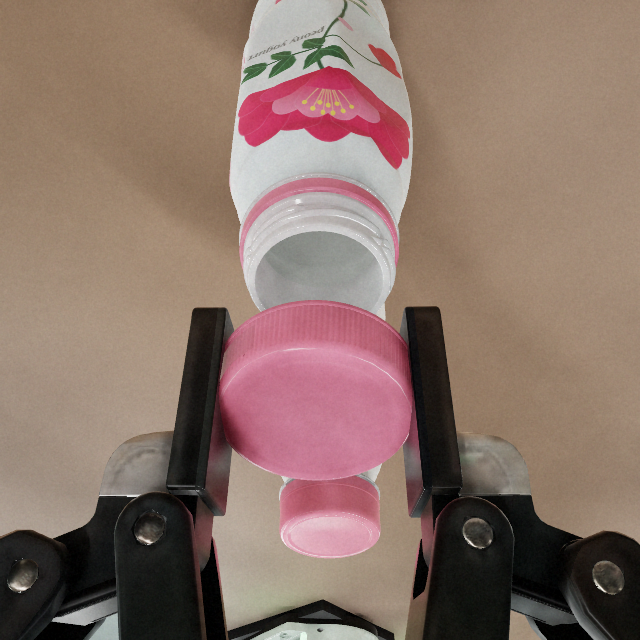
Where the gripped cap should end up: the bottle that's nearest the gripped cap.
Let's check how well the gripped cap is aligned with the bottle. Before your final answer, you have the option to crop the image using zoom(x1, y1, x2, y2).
zoom(180, 90, 550, 460)
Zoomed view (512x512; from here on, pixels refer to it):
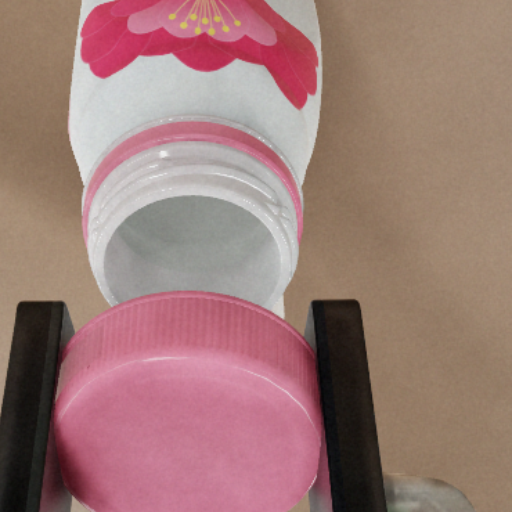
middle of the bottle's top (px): [192, 270]
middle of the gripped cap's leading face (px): [188, 399]
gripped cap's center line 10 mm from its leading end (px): [187, 449]
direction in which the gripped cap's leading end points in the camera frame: [0.01, -0.61, 0.79]
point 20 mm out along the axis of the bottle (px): [192, 351]
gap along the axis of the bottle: 27 mm
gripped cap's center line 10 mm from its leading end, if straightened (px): [188, 452]
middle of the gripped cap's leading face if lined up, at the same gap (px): [192, 383]
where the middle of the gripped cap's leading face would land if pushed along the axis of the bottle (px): [189, 285]
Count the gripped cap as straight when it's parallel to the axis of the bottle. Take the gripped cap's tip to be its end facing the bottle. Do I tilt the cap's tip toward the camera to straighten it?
Yes.
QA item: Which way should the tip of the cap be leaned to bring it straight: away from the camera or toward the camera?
The tip should be leaned 5° toward the camera.
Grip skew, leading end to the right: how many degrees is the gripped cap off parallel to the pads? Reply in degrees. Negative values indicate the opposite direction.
0
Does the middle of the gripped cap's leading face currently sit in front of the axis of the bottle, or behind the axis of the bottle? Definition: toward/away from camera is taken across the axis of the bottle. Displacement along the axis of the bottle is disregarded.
behind
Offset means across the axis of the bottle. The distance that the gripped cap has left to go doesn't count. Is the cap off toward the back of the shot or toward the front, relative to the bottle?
Toward the back
